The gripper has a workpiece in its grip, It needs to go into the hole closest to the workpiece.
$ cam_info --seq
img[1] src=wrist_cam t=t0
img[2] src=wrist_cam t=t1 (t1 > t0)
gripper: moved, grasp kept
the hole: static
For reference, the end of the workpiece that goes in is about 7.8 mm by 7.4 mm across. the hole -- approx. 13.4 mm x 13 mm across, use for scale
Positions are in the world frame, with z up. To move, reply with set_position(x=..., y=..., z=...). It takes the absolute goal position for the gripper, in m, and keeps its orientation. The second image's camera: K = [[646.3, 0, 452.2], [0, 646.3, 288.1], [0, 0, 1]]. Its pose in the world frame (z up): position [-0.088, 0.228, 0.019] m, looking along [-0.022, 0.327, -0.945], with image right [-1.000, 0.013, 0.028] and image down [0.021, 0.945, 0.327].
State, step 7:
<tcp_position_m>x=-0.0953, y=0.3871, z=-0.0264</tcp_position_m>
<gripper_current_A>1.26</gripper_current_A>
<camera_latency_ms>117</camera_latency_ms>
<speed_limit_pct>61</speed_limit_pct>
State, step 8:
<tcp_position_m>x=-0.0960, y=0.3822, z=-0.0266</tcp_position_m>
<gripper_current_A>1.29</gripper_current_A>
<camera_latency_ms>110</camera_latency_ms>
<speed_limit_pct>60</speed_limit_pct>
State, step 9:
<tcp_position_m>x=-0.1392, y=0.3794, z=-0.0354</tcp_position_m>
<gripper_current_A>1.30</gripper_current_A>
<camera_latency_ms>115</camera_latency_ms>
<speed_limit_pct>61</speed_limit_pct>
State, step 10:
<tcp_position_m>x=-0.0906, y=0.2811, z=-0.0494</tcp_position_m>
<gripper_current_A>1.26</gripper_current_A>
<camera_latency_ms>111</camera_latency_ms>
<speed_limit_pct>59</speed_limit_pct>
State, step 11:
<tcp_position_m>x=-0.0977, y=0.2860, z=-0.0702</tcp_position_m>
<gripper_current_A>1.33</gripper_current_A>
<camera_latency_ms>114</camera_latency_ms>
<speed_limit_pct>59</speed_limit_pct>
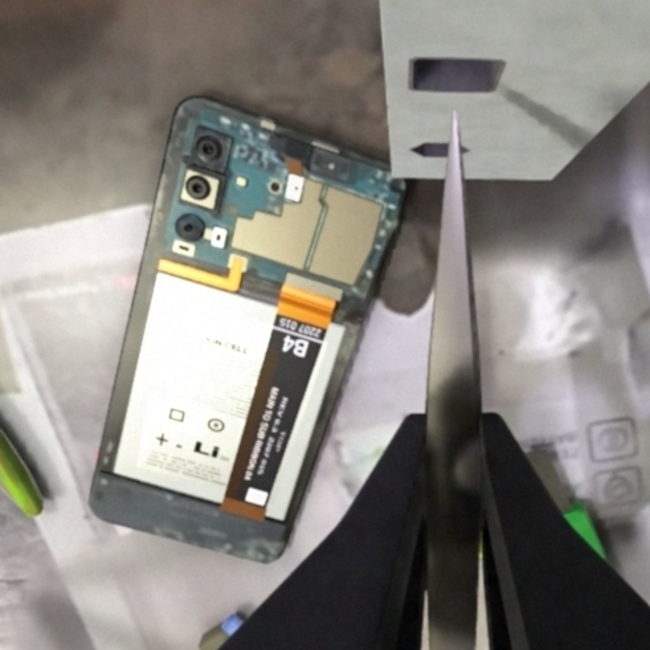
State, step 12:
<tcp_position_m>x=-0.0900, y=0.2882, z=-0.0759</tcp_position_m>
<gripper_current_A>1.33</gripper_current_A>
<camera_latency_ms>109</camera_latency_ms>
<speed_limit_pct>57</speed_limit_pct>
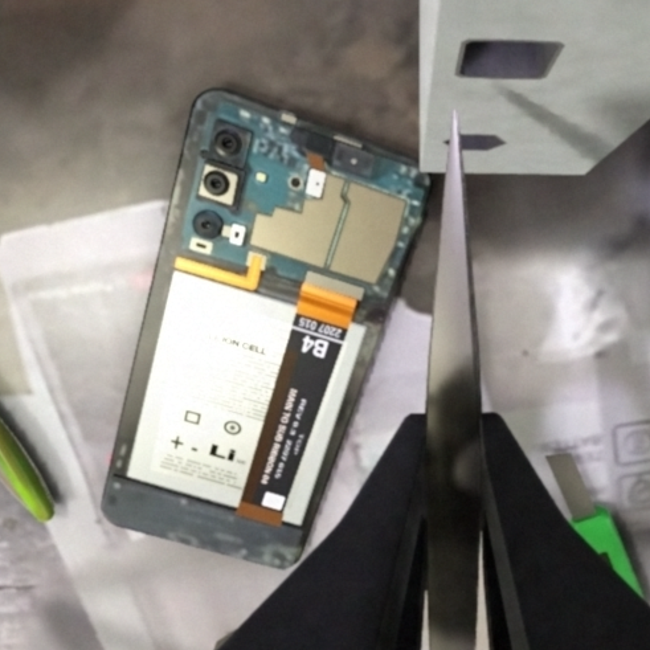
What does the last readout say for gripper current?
1.33 A
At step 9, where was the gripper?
x=-0.1392, y=0.3794, z=-0.0354
